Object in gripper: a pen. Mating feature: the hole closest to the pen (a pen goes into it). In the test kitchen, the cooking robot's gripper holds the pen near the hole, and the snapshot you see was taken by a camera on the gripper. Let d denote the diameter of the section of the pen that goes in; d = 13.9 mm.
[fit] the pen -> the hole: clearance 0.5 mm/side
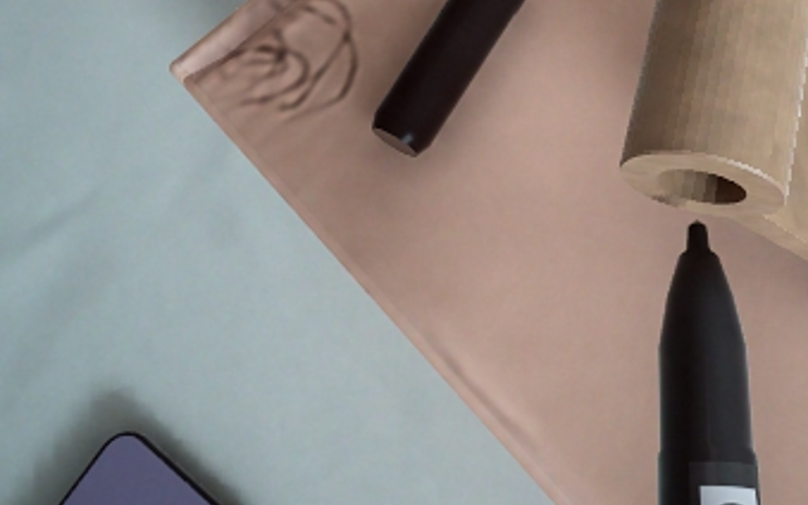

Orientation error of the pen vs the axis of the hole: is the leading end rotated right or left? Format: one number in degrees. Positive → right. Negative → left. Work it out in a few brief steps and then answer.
Leading end at (696, 219)
30 mm back along its center line: (704, 403)
If it were straight, that would be at (663, 400)
The difference has a component of 41.0 px right
At about 6.58 px/mm, that's 41.0 / 6.58 = 6.2 mm
Its back end leans asin(6.2 / 30) = 12° that way, so its leading end points left
Final answer: -12
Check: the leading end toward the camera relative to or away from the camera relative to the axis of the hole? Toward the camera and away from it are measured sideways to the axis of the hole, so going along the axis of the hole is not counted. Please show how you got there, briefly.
Leading end at (696, 219), hole at (701, 187)
Gap along the axis ≈ 3.3 mm
Pushed straight in, it lands at (700, 200)
Its miss has a component of 13.2 px away from the camera
Scale that way ≈ 1.97 px/mm
Offset = 13.2 / 1.97 = 6.7 mm
Final answer: away
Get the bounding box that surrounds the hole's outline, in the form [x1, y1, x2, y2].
[656, 169, 747, 204]
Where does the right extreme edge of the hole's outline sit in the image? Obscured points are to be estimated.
(747, 196)
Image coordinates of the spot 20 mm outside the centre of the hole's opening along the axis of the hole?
(679, 307)
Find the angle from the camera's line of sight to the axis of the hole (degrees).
71 degrees
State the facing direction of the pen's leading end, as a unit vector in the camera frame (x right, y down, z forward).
[0.03, -0.86, 0.50]
